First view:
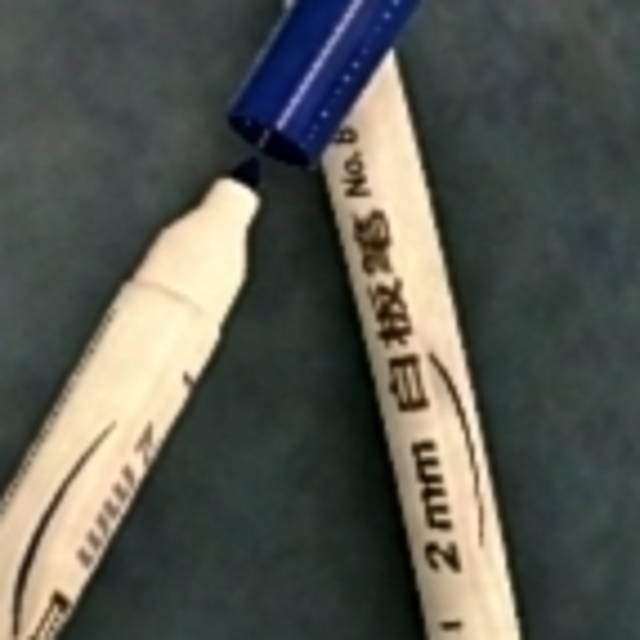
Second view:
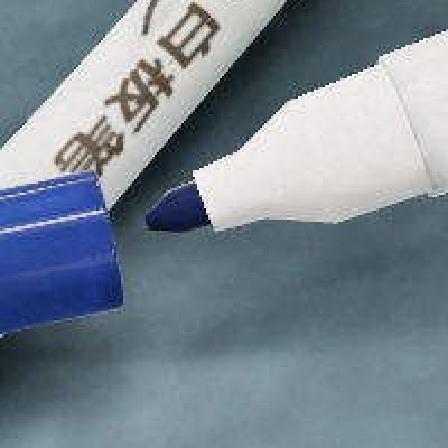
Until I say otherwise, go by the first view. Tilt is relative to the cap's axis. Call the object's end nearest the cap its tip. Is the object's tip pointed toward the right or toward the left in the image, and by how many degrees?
Toward the left, 2°
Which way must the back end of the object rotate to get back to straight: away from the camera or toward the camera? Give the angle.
Away from the camera, 12°
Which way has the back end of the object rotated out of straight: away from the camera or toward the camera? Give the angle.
Toward the camera, 12°
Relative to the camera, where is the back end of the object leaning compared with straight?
Toward the camera
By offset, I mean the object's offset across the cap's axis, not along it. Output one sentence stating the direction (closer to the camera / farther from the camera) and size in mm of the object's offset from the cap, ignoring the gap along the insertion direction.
The object is 2 mm closer to the camera.
